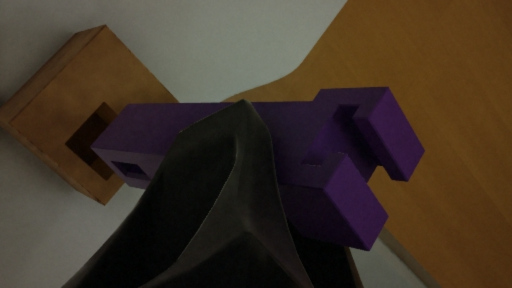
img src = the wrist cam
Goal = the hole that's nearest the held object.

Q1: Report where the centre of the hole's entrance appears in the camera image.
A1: [105, 141]
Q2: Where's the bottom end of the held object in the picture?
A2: [126, 144]
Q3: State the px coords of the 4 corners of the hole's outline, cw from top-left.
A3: [104, 101], [143, 139], [106, 181], [64, 143]
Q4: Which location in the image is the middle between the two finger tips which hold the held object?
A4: [255, 163]
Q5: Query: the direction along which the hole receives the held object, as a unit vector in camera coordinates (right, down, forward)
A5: [-0.53, -0.08, 0.84]
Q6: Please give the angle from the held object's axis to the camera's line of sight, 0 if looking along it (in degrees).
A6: 29°
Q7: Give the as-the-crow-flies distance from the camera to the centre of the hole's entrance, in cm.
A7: 22.4 cm
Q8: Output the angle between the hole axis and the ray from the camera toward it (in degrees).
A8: 18°
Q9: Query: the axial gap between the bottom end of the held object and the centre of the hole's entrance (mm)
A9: 21.3 mm
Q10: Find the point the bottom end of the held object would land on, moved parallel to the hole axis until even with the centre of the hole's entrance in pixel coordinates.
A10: [106, 140]
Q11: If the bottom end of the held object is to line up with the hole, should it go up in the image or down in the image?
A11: Down
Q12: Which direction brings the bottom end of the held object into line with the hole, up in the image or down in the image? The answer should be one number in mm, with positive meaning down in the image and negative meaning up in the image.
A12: 0.6
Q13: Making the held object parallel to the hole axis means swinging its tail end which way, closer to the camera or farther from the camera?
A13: Closer
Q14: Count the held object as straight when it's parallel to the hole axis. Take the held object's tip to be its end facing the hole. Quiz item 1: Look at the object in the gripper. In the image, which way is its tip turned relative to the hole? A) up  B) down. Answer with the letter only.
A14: B
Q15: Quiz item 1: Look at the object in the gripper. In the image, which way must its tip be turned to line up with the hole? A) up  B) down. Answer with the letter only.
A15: A
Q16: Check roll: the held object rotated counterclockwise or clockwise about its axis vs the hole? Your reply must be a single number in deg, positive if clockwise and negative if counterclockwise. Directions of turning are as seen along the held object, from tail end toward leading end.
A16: 2
